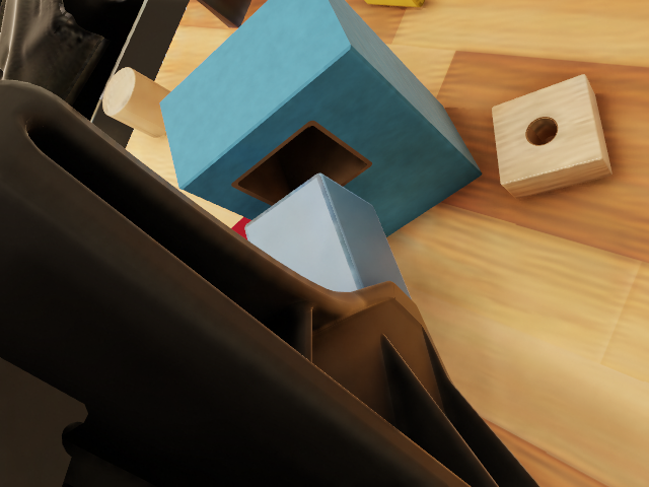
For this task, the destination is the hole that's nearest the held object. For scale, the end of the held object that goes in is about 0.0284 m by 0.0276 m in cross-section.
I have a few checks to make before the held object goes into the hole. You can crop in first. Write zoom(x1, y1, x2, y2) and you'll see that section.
zoom(180, 90, 430, 340)
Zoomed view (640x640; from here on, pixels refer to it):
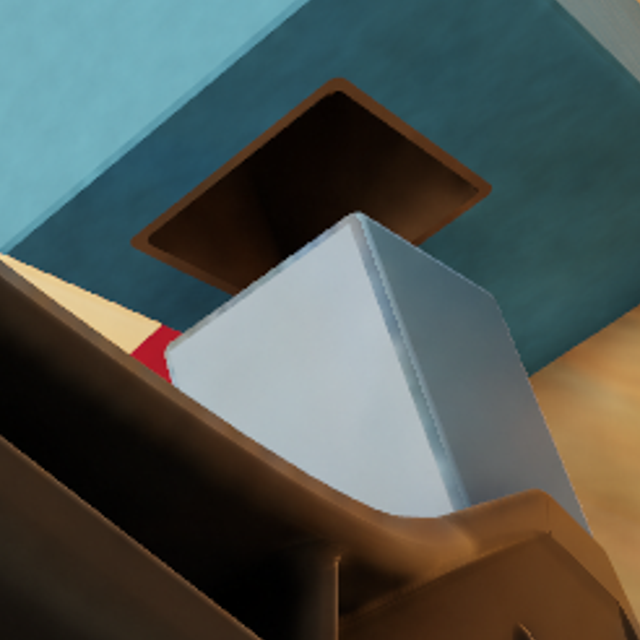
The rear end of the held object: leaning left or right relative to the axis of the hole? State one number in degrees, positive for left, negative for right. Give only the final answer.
1
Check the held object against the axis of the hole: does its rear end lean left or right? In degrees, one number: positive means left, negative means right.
1
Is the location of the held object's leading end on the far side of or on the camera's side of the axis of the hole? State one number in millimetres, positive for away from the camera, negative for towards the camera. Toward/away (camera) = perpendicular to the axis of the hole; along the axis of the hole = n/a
2
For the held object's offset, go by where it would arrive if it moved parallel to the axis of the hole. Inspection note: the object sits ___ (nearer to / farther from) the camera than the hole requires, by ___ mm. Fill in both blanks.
Farther from, 2 mm
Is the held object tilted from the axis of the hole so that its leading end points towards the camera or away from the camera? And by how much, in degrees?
1° towards
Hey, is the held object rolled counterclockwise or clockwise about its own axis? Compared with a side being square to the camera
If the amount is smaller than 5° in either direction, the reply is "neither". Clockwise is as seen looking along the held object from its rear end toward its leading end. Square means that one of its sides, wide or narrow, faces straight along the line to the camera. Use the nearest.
Counterclockwise
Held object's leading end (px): [332, 317]
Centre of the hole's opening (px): [317, 215]
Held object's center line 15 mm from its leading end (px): [370, 430]
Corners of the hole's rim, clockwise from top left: [142, 241], [335, 87], [481, 191], [303, 320]
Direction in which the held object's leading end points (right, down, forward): [-0.28, -0.82, 0.49]
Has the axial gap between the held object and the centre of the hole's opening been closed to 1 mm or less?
No
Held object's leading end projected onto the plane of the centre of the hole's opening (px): [301, 232]
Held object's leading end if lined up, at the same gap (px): [349, 300]
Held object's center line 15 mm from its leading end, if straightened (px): [372, 428]
